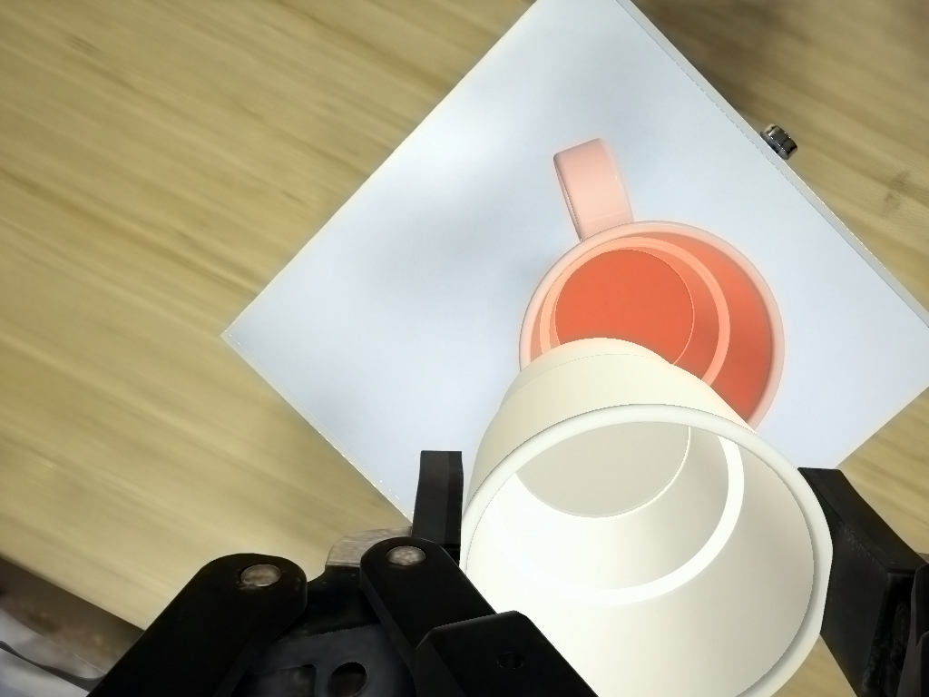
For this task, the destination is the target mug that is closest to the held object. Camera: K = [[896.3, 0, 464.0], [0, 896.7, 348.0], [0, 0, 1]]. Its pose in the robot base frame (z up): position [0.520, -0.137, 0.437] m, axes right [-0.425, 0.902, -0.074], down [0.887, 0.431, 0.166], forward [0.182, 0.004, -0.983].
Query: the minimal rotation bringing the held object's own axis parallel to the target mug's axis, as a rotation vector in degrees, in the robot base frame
[5, -6, 0]
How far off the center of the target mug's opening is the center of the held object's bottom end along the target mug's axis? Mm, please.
Hard to tell when looking along the axis: about 0 to 22 mm. A side view would settle it.
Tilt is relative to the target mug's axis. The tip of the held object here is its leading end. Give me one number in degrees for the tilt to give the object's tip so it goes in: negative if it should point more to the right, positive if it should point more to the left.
-2°
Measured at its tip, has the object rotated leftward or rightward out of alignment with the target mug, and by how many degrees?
Leftward, 2°
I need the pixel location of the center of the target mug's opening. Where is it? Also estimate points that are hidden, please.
[650, 353]
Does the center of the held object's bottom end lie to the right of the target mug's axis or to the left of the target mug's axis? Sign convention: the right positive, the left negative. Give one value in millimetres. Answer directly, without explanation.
-12.9
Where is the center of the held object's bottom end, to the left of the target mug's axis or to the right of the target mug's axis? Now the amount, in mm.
12.9 mm left
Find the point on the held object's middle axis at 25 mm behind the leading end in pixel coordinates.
[609, 478]
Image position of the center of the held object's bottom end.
[595, 432]
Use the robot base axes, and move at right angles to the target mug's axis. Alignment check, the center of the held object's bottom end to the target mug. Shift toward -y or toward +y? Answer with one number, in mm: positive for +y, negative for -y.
4.3
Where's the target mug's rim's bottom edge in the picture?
[646, 470]
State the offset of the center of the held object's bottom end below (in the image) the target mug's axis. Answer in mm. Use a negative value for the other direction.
17.4
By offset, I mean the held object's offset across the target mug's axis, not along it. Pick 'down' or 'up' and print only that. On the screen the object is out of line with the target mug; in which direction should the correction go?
up
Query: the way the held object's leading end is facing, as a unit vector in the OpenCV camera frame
[0.03, -0.29, 0.96]
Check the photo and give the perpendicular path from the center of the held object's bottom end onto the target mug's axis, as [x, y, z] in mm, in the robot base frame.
[-21.3, 4.3, 0.0]
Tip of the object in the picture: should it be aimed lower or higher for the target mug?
lower
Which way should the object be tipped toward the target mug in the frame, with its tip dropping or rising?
dropping
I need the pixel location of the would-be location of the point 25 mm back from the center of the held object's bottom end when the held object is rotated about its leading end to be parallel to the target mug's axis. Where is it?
[604, 463]
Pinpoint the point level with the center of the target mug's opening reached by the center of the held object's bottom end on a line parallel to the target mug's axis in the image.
[593, 424]
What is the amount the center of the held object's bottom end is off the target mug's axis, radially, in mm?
21.7
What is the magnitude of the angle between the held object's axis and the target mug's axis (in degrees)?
8
